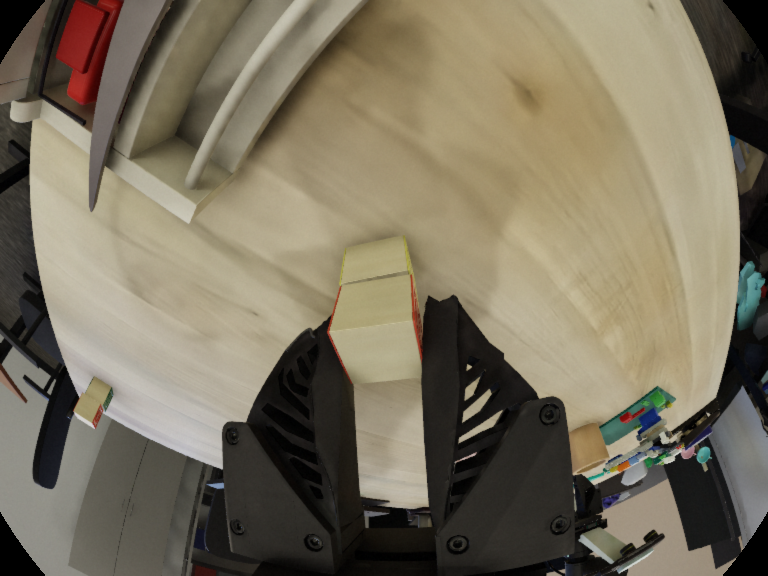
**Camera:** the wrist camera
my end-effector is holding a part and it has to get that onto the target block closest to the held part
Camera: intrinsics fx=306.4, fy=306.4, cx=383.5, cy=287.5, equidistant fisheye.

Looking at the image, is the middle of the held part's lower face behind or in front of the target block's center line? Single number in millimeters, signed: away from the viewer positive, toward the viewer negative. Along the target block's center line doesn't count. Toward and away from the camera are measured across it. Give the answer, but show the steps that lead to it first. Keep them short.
Leading end at (383, 307), target block at (381, 302)
Gap along the axis ≈ 3.8 mm
Pushed straight on, it lands at (382, 301)
Its miss has a component of 0.7 px toward the viewer
Scale that way ≈ 1.68 px/mm
Offset = 0.7 / 1.68 = 0.4 mm
Answer: -0.4
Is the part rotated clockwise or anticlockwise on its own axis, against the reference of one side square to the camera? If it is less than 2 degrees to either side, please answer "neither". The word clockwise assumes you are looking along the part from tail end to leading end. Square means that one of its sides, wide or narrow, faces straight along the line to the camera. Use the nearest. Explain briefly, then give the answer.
Across its leading end, its midline runs from (349, 312) to (417, 302)
Square to the camera, that would run from (348, 304) to (417, 310)
So it's rolled about 16° anticlockwise
Answer: Anticlockwise
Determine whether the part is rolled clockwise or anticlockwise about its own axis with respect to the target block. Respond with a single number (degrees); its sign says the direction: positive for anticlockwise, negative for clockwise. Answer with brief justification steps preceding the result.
Across its leading end, its midline runs from (349, 312) to (417, 302)
Matched to the target block, that would run from (349, 312) to (417, 301)
So it's rolled about 1° clockwise
Answer: -1
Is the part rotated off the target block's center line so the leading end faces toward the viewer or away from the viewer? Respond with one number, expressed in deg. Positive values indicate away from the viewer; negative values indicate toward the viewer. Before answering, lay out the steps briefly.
If it were straight, the part would be seen about 43° from end-on
It's seen about 38° from end-on
Its tail end leans 43 - 38 = 5° toward the viewer, so its leading end points away from the viewer
Answer: 5
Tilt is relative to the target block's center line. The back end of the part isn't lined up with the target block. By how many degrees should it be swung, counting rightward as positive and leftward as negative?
+3°
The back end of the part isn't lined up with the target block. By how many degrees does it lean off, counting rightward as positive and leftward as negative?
-3°
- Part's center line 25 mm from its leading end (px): (379, 348)
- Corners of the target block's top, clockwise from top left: (338, 283), (409, 269), (421, 318), (358, 329)
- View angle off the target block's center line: 42 degrees
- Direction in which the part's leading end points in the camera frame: [0.04, -0.56, 0.83]
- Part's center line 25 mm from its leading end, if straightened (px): (383, 353)
